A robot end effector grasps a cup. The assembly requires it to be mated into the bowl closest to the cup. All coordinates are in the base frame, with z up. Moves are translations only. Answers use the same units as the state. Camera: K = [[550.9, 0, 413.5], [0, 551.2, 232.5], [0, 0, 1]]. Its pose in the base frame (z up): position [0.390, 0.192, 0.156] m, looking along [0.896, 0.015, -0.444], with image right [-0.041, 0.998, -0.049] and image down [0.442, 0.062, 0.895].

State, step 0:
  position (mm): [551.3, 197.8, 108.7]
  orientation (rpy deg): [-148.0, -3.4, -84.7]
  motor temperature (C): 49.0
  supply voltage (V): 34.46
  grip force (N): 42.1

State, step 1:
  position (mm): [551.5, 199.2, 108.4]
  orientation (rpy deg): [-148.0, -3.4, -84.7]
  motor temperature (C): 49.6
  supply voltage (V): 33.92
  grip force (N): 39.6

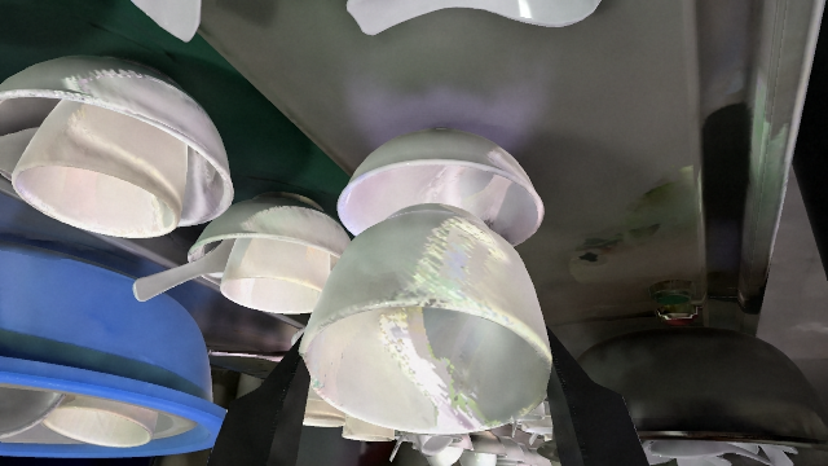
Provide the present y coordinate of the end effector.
199.2 mm

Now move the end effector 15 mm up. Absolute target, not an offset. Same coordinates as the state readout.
[551.5, 199.2, 123.4]

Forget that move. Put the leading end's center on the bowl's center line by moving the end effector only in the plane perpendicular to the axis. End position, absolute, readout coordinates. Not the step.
[591.9, 203.3, 108.4]
